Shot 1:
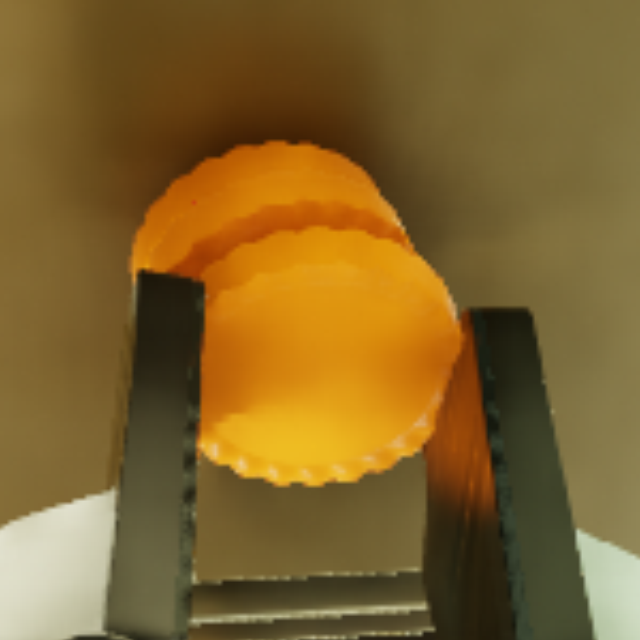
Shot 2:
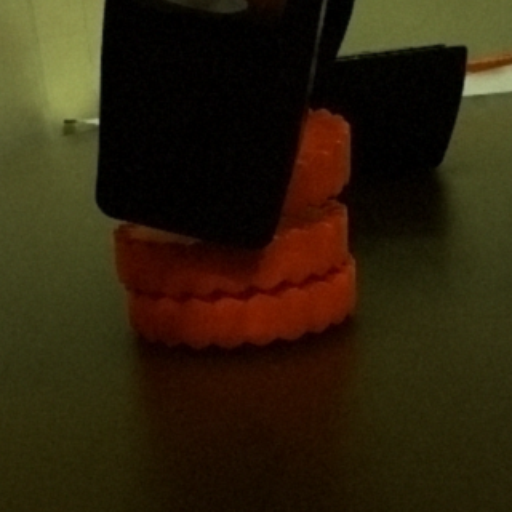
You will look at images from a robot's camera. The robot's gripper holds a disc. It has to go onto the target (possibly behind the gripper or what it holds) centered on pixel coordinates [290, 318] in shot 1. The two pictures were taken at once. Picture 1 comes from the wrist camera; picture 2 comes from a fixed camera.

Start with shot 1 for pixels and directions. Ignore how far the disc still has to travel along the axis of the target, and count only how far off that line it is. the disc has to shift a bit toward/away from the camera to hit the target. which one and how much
toward, 1.1 mm
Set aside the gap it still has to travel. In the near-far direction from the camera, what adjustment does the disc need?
Move it nearer the camera.
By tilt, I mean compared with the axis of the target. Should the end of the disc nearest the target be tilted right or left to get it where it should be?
left
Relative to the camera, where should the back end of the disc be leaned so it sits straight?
Away from the camera
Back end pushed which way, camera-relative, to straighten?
Away from the camera.
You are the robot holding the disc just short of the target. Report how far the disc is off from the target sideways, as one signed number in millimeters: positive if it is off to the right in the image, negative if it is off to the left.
+1.5 mm
